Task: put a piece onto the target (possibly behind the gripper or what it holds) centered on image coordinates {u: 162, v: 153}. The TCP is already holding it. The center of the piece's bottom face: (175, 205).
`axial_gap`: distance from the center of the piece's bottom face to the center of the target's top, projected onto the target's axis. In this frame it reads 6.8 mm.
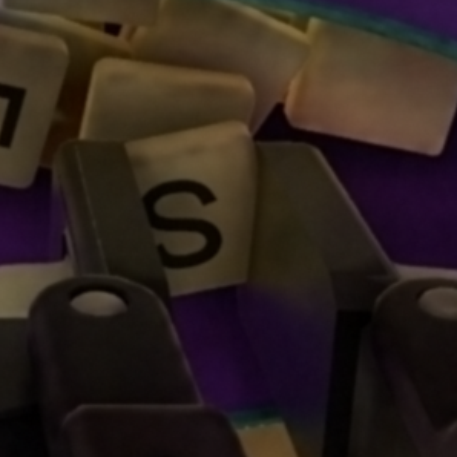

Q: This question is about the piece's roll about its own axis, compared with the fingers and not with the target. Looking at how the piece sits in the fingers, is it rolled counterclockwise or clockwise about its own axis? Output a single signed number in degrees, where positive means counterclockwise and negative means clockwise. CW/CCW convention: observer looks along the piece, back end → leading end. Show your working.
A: Across its leading end, its midline runs from (94, 221) to (257, 188)
Square in the fingers, that would run from (93, 203) to (257, 206)
So it's rolled about 14° counterclockwise
=> 14

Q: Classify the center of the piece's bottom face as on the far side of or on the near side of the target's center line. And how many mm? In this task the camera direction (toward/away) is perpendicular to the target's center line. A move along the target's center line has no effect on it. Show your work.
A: Leading end at (175, 205), target at (162, 153)
Gap along the axis ≈ 6.8 mm
Pushed straight on, it lands at (167, 176)
Its miss has a component of 24.0 px to the far side
Scale that way ≈ 7.4 px/mm
Offset = 24.0 / 7.4 = 3.2 mm
=> far side, 3.2 mm

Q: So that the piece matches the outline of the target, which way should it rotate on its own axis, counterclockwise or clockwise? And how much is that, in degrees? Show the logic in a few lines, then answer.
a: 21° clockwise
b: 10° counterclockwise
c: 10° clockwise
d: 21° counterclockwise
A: Across its leading end, its midline runs from (94, 221) to (257, 188)
Matched to the target, that would run from (94, 194) to (255, 215)
So it's rolled about 21° counterclockwise
=> a
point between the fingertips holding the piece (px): (176, 219)
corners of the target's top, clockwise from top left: (98, 70), (260, 91), (223, 231), (69, 211)
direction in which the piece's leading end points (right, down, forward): [0.01, -0.40, 0.91]
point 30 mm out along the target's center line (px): (203, 292)
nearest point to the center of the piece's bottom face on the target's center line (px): (170, 180)
